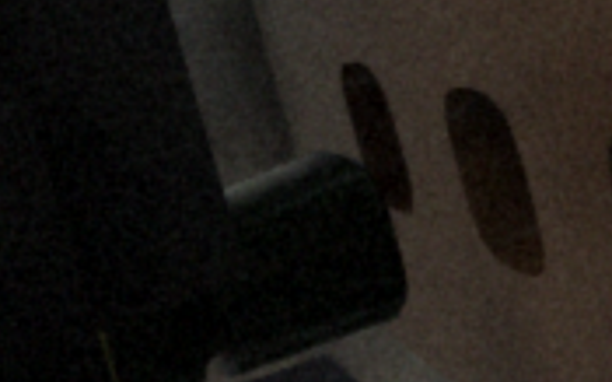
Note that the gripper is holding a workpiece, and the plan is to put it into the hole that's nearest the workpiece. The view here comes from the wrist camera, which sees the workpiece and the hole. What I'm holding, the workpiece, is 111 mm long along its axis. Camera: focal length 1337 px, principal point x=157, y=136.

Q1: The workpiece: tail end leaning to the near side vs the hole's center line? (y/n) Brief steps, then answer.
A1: If it were straight, the workpiece would be seen about 75° from end-on
It's seen about 68° from end-on
Its tail end leans 75 - 68 = 7° to the near side, so its leading end points to the far side
Answer: Yes
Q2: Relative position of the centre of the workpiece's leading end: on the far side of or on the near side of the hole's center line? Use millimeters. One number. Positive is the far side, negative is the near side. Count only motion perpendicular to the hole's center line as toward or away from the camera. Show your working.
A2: Leading end at x=366, y=230, hole at x=492, y=181
Gap along the axis ≈ 17.8 mm
Pushed straight in, it lands at x=489, y=185
Its miss has a component of 4.7 px to the far side
Scale that way ≈ 2.73 px/mm
Offset = 4.7 / 2.73 = 1.7 mm
Answer: 1.7
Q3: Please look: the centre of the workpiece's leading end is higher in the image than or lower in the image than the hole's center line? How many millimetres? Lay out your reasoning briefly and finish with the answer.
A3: Leading end at x=366, y=230, hole at x=492, y=181
Gap along the axis ≈ 17.8 mm
Pushed straight in, it lands at x=489, y=185
Its miss has a component of 3.5 px toward the bottom of the picture
Scale that way ≈ 7.61 px/mm
Offset = 3.5 / 7.61 = 0.5 mm
Answer: 0.5 mm lower
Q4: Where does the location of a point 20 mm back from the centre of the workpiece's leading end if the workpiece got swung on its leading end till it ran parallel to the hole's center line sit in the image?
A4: x=225, y=281
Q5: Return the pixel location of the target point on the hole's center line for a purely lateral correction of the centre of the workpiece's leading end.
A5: x=368, y=225
